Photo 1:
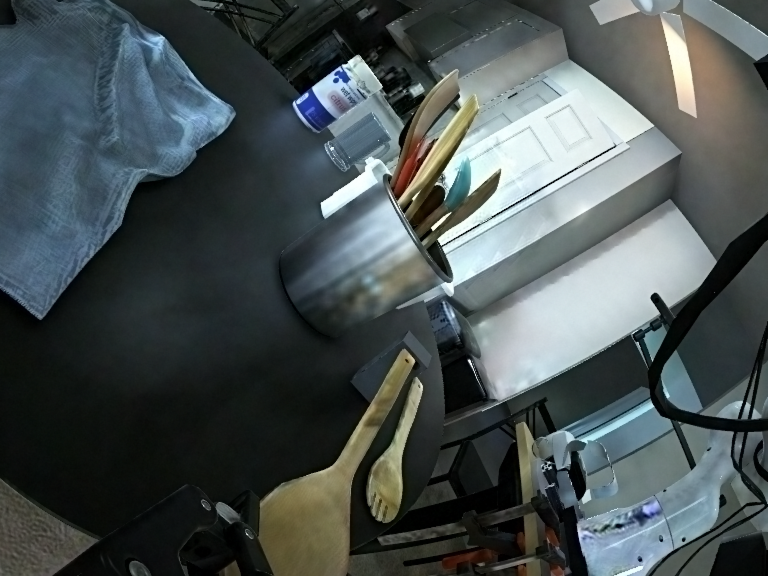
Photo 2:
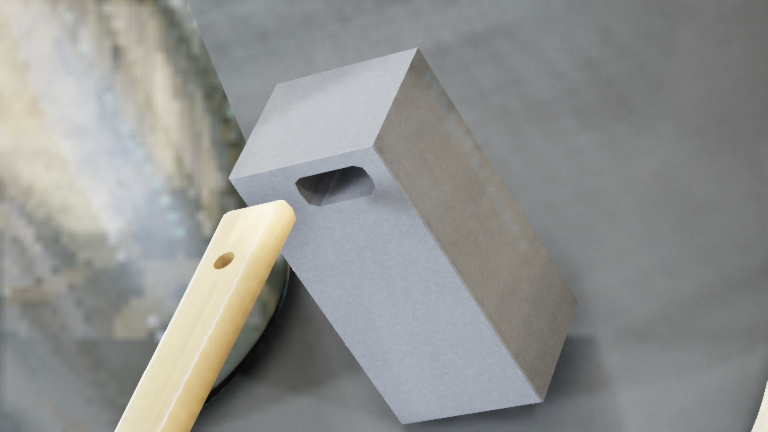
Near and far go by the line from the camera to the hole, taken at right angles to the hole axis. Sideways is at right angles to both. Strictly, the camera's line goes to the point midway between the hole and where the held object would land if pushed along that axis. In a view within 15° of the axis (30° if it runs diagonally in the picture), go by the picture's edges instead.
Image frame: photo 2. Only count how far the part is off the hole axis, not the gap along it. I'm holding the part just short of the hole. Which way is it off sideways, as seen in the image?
Left.
